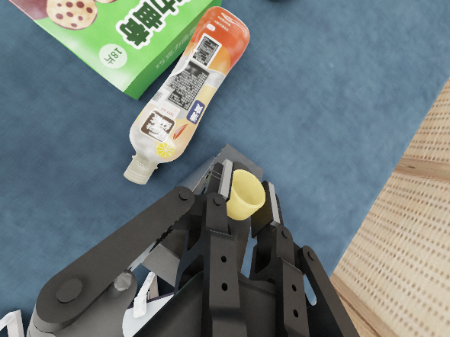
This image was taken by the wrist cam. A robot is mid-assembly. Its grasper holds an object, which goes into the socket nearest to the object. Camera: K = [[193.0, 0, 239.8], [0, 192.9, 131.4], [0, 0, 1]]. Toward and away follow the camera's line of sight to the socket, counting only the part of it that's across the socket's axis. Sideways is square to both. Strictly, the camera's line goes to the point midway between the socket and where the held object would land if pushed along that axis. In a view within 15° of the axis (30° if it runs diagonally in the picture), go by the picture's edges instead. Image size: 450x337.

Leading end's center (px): [234, 201]
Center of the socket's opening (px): [221, 222]
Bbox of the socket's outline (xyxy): [203, 204, 238, 244]
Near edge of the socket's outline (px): [209, 235]
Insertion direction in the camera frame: [-0.55, 0.71, 0.43]
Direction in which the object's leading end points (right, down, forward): [-0.54, 0.69, 0.48]
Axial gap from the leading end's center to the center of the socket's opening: 20 mm
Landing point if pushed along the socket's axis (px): [220, 214]
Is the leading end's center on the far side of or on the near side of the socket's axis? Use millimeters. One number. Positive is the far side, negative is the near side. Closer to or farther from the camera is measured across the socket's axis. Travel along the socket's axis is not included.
5
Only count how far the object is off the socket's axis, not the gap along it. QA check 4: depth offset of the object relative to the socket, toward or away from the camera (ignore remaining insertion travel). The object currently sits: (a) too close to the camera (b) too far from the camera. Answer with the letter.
b
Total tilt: 3.0°
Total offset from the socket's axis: 7 mm
